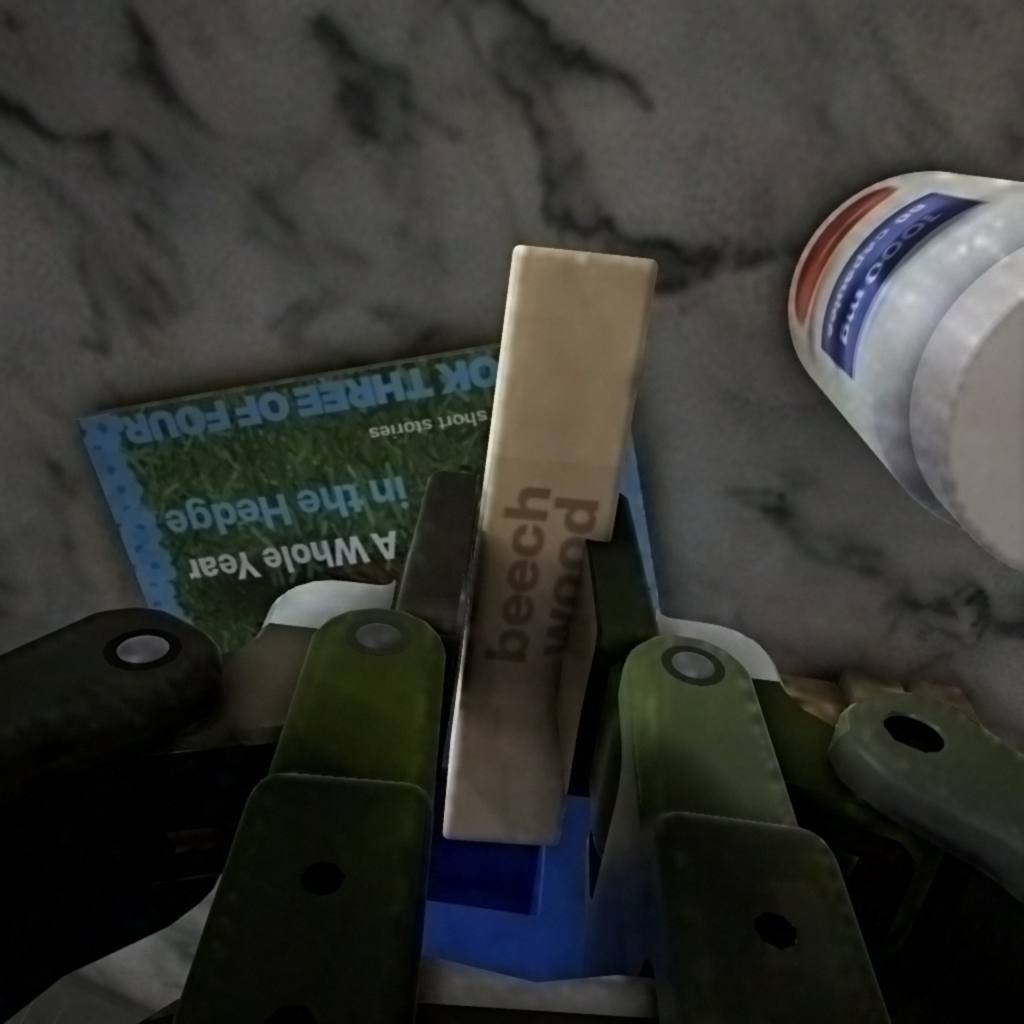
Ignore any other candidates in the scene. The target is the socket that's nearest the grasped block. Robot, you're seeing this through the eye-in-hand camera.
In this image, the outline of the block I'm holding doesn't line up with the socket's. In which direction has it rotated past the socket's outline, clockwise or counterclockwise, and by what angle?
Counterclockwise, 5.0°.
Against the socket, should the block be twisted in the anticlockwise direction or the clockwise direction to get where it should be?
clockwise
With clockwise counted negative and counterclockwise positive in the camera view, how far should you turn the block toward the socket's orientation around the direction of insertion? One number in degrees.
-5.0°
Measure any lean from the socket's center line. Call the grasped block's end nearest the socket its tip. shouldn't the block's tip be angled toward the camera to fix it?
no
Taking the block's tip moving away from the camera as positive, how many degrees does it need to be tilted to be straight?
6.8°
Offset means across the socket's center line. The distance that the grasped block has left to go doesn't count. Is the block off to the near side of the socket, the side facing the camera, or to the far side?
near
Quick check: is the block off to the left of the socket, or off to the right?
It's off to the right.
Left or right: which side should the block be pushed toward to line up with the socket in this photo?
left
